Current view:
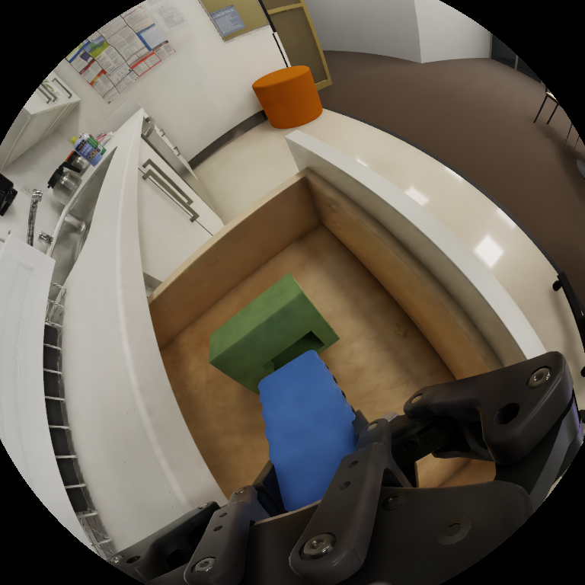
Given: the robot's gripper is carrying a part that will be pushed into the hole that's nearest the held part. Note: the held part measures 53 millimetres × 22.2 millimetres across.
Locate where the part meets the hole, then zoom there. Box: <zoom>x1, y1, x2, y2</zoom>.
<zoom>170, 320, 400, 550</zoom>
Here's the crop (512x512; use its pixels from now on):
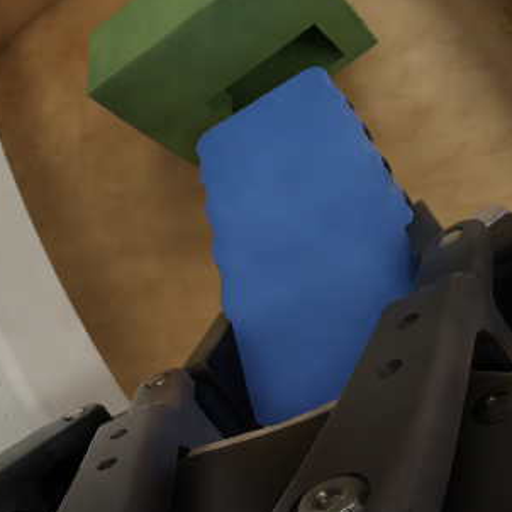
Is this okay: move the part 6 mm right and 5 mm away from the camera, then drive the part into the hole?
No. Swing the part's tail end 10° away from the camera, pivoting on its leading end. Turn it 6° counterclockwise, as seen from its tail end. Then make that move, and push it straight in.
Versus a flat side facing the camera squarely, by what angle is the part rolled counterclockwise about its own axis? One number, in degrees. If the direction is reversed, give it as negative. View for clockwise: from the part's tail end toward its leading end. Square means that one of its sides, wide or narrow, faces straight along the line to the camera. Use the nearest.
17
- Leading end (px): x=272, y=118
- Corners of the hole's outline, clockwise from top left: x=203, y=103, x=315, y=22, x=345, y=55, x=239, y=129
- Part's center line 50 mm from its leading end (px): x=310, y=222
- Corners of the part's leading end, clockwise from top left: x=200, y=132, x=313, y=63, x=342, y=102, x=234, y=167
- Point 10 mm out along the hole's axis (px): x=282, y=96
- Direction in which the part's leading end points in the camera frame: [-0.21, -0.29, 0.93]
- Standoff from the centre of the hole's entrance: 22 mm
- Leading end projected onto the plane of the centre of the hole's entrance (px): x=257, y=77
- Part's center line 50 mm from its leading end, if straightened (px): x=318, y=235
